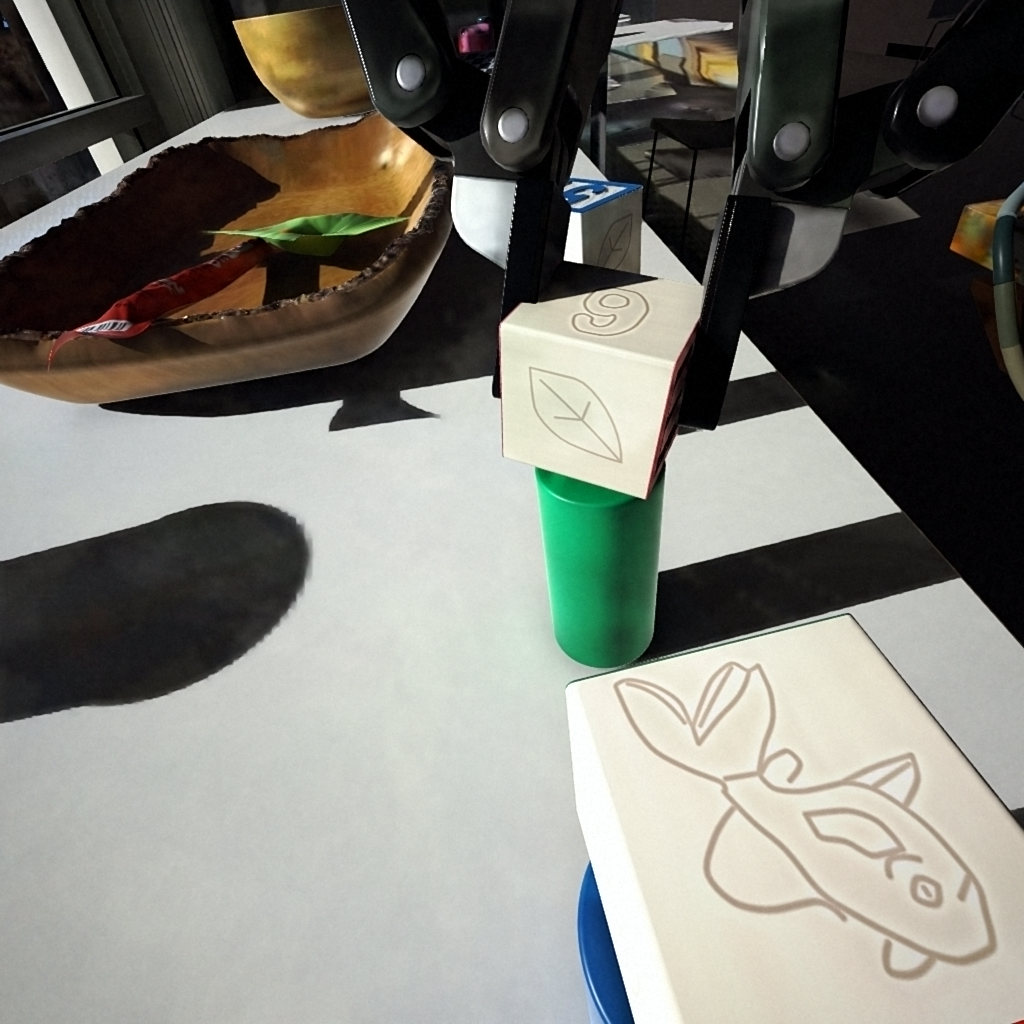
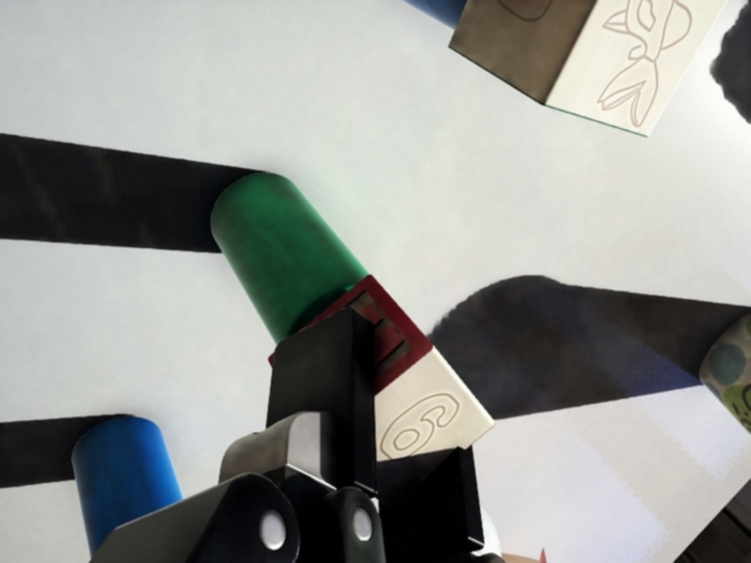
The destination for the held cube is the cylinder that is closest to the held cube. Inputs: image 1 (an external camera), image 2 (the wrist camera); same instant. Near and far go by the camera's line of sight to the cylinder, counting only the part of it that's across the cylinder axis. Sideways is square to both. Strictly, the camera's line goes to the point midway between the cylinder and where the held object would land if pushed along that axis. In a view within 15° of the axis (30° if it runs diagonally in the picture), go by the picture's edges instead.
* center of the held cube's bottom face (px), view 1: (596, 437)
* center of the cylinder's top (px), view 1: (599, 461)
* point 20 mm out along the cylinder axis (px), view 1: (598, 380)
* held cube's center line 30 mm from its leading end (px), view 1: (613, 304)
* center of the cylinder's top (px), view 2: (341, 334)
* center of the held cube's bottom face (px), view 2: (353, 351)
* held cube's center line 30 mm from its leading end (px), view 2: (410, 435)
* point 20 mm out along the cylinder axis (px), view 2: (378, 390)
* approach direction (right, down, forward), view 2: [-0.45, -0.56, 0.70]
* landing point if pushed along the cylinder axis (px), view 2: (342, 335)
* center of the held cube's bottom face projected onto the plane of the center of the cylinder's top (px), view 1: (597, 460)
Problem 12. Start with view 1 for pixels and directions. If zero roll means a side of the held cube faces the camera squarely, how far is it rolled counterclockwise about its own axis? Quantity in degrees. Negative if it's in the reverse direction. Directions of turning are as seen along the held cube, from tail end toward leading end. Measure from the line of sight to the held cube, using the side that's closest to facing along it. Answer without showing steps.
-14.9
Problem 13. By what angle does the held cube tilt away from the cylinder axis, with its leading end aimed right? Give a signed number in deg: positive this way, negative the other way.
-6.4
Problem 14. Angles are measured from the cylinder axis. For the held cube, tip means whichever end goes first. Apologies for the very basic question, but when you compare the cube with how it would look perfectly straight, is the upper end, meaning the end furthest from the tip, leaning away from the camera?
No
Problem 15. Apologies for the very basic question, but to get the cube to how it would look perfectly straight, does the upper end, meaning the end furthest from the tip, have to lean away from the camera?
Yes
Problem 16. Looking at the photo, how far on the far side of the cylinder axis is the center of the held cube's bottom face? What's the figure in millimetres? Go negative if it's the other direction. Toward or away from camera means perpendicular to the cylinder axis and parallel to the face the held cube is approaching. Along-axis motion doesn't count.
0
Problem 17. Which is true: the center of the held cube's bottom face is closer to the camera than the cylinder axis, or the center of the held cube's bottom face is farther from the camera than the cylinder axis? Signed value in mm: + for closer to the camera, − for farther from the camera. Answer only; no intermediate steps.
0
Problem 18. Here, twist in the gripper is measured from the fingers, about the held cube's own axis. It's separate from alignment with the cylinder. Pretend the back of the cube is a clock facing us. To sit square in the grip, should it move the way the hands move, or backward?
It should move backward, 9.6°.
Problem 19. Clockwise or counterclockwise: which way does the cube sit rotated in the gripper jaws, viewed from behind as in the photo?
Clockwise
